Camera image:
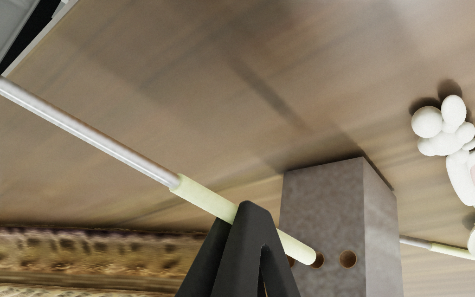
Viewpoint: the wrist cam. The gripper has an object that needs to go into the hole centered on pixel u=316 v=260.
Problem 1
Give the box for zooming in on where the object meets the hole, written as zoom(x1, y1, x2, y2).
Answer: zoom(280, 197, 380, 297)
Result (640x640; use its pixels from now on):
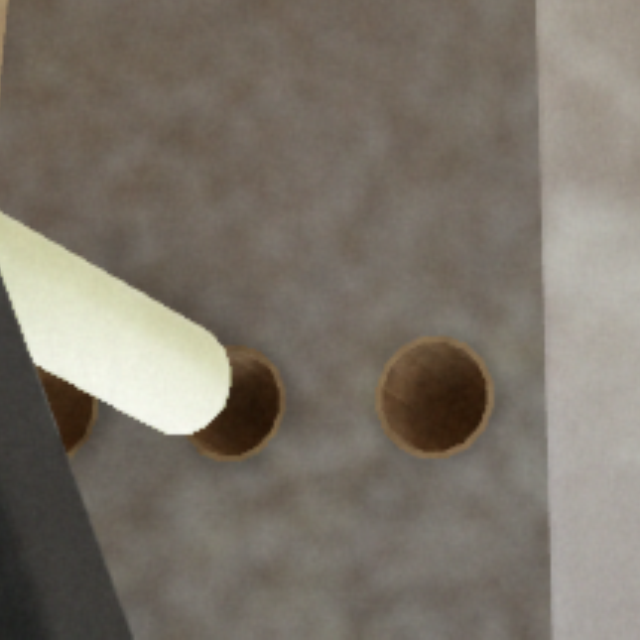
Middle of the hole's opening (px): (231, 403)
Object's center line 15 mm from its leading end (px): (77, 321)
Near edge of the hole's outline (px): (272, 428)
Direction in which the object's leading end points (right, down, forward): [0.63, 0.47, 0.62]
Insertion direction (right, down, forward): [0.60, 0.49, 0.63]
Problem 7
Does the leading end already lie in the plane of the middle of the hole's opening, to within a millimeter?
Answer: No
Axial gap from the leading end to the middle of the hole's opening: 21.0 mm
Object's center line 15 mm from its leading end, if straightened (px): (84, 318)
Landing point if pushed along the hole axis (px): (333, 473)
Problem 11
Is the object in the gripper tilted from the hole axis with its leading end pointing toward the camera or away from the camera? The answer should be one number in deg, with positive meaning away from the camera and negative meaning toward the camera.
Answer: -1.5
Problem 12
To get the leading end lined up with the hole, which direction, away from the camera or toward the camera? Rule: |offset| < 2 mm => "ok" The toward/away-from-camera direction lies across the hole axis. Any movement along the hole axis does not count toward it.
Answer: Away
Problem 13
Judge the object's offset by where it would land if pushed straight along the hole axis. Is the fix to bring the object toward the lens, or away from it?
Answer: Away from the lens, 10.0 mm.
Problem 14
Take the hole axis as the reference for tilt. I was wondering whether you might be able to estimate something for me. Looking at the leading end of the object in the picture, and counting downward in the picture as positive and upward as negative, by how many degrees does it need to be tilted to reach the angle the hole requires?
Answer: +1.5°
